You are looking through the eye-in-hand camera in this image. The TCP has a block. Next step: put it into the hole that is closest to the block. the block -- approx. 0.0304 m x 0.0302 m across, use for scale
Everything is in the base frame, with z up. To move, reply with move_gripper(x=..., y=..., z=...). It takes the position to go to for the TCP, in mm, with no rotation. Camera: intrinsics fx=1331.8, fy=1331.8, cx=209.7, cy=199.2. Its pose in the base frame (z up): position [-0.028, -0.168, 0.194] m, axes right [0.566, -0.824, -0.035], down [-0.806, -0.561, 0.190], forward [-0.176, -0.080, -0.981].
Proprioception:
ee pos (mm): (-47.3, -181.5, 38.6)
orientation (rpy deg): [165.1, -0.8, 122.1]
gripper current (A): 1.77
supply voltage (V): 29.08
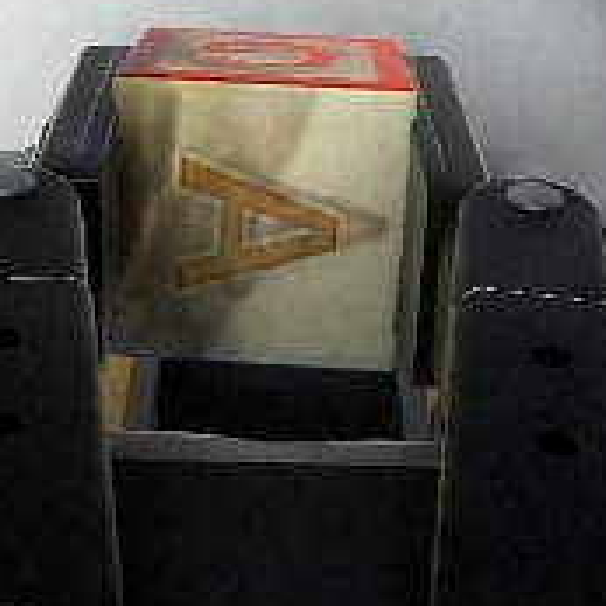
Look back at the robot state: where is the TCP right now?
(-47.3, -181.5, 38.6)
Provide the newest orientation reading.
[165.1, -0.8, 122.1]
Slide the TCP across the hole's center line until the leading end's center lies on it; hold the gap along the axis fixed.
move_gripper(x=-46.0, y=-185.2, z=40.7)
